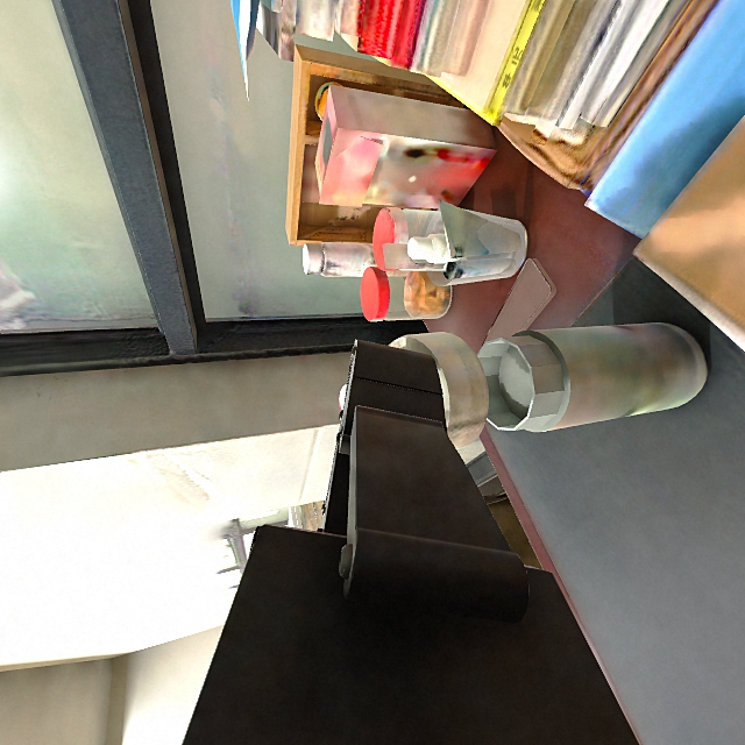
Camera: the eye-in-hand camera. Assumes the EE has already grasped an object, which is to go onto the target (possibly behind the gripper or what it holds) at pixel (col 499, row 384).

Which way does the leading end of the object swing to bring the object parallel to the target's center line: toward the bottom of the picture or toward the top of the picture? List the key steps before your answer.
Leading end at (442, 391)
10 mm back along its center line: (427, 393)
If it were straight, that would be at (425, 393)
The difference has a component of 0.7 px toward the bottom of the picture
At about 1.97 px/mm, that's 0.7 / 1.97 = 0.4 mm
Its back end leans asin(0.4 / 10) = 2° that way, so its leading end points toward the top of the picture
Final answer: down

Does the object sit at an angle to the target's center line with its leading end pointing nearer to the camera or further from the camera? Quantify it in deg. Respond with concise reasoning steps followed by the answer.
If it were straight, the object would be seen about 60° from end-on
It's seen about 48° from end-on
Its back end leans 60 - 48 = 12° nearer to the camera, so its leading end points further from the camera
Final answer: further, 12°

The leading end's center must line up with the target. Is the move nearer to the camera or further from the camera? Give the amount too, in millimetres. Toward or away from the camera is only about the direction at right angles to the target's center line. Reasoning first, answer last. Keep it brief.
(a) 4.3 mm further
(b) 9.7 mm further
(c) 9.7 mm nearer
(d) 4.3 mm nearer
Leading end at (442, 391), target at (499, 384)
Gap along the axis ≈ 44.0 mm
Pushed straight on, it lands at (510, 382)
Its miss has a component of 11.3 px nearer to the camera
Scale that way ≈ 1.17 px/mm
Offset = 11.3 / 1.17 = 9.7 mm
Final answer: b
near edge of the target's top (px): (533, 380)
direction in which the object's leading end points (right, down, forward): [0.85, -0.10, 0.52]
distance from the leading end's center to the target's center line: 9.7 mm
